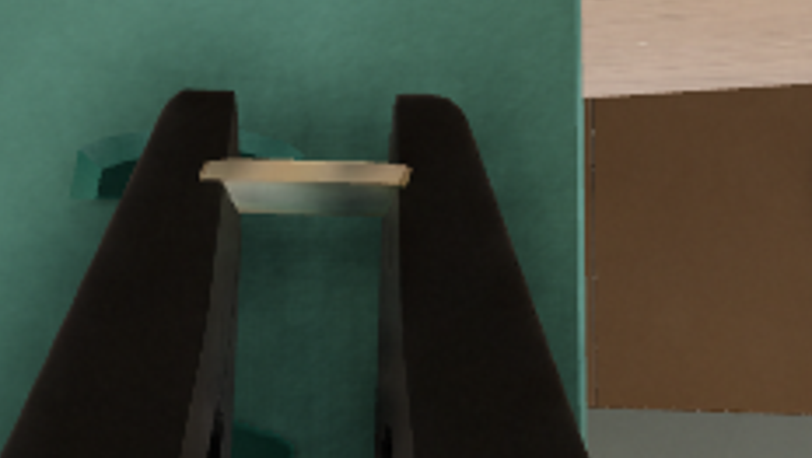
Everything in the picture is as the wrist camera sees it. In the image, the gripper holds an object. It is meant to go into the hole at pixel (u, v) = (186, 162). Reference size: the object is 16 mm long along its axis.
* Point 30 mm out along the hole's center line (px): (123, 57)
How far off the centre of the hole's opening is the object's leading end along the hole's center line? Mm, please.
Unclear when looking along the axis: roughly 6 to 17 mm. A side view would help.
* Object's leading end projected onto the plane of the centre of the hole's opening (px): (308, 224)
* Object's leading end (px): (306, 204)
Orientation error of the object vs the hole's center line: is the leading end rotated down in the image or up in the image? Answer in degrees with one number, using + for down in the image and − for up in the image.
-1
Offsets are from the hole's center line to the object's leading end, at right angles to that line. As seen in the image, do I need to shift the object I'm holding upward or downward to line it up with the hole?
upward
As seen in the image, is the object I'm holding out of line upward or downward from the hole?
downward
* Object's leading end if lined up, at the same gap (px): (170, 135)
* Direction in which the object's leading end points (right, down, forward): [0.02, 0.19, 0.98]
